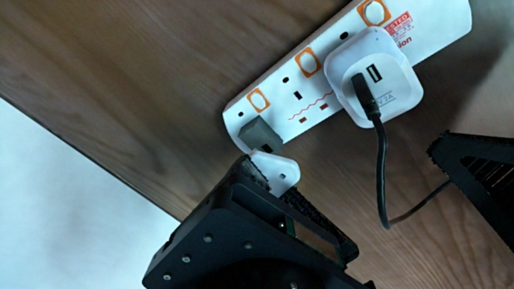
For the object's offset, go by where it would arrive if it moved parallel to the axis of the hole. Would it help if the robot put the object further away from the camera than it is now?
Yes
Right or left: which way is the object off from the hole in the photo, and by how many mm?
Left, 8 mm
